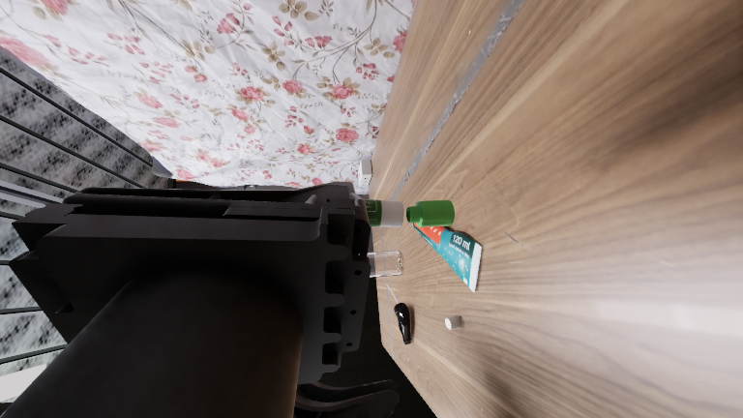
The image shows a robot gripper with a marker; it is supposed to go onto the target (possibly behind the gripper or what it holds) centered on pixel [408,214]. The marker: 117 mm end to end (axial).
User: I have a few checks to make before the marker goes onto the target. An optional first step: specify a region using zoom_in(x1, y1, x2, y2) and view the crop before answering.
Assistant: zoom_in(330, 150, 430, 250)
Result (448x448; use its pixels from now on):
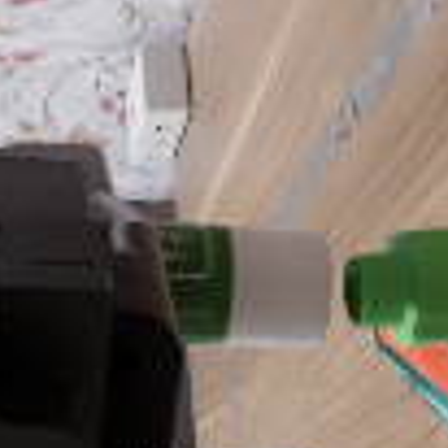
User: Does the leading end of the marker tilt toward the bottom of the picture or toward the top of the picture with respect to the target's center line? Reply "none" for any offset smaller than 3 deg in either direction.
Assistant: Down
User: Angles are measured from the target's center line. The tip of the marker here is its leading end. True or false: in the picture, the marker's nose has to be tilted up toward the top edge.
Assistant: True
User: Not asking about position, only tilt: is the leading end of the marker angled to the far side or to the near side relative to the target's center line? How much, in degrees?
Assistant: Near side, 1 deg
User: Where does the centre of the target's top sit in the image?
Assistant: (352, 291)
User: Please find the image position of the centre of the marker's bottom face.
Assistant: (318, 289)
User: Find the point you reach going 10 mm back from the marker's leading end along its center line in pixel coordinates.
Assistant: (250, 286)
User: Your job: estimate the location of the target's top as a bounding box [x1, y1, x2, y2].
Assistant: [342, 254, 364, 328]
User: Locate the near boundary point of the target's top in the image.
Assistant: (364, 291)
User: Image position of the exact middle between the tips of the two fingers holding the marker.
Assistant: (54, 212)
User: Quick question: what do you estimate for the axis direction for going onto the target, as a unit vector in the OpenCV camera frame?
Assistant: [0.99, -0.04, 0.15]
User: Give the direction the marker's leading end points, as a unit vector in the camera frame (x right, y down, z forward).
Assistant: [0.99, 0.05, 0.14]
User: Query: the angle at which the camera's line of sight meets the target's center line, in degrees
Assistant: 73 deg
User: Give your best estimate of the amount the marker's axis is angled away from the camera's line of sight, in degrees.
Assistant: 76 deg
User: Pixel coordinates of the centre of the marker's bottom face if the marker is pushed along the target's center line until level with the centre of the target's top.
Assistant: (347, 288)
